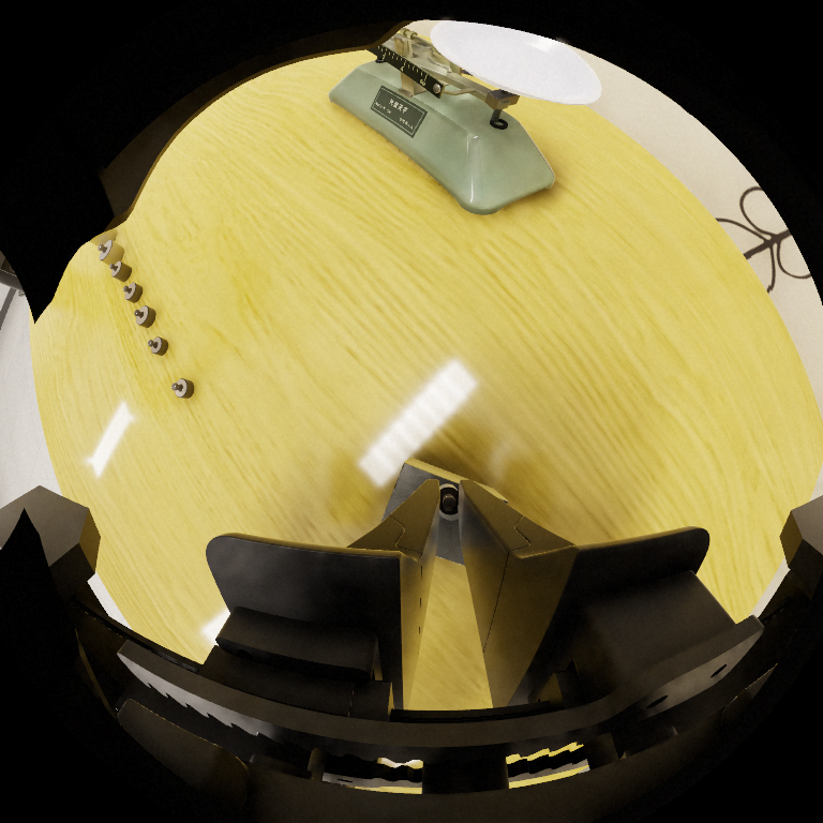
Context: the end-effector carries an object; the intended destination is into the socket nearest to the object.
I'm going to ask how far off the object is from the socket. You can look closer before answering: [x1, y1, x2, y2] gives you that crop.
[380, 440, 490, 550]
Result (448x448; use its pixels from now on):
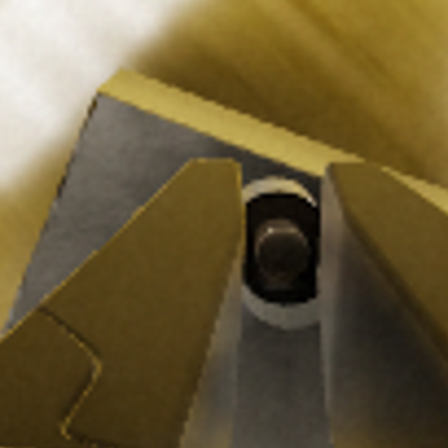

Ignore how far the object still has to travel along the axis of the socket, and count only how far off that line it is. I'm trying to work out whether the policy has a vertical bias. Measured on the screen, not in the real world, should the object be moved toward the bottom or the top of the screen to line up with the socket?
Bottom

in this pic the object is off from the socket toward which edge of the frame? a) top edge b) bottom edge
a

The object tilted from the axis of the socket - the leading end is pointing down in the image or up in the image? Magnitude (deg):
1 degree up
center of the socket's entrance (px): (293, 274)
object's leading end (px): (272, 224)
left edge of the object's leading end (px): (224, 224)
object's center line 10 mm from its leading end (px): (280, 248)
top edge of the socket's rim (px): (293, 219)
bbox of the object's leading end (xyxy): [224, 177, 319, 270]
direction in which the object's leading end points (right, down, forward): [0.04, 0.06, 1.00]

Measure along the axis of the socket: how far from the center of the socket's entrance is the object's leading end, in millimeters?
Can't tell exactly from nearly end-on: roughly 0 to 5 mm. A side view would settle it.
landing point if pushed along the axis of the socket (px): (271, 222)
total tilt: 2 degrees
